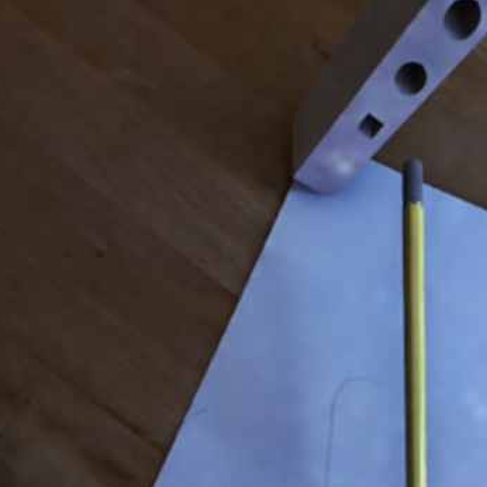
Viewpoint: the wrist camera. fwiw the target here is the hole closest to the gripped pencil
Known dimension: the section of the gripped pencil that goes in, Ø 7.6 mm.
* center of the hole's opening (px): [410, 79]
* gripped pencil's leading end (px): [411, 165]
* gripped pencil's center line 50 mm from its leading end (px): [413, 309]
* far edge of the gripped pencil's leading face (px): [412, 172]
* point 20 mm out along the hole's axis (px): [411, 132]
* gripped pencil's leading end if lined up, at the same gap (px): [411, 171]
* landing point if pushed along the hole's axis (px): [411, 71]
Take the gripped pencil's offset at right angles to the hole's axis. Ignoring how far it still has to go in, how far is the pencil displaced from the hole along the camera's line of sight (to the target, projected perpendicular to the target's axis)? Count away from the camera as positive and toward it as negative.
-3 mm
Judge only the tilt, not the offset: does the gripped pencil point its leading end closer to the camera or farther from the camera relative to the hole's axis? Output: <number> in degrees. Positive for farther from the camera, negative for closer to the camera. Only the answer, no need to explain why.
-7
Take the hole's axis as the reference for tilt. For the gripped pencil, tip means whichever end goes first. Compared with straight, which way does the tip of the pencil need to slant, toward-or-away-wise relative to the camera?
Away from the camera
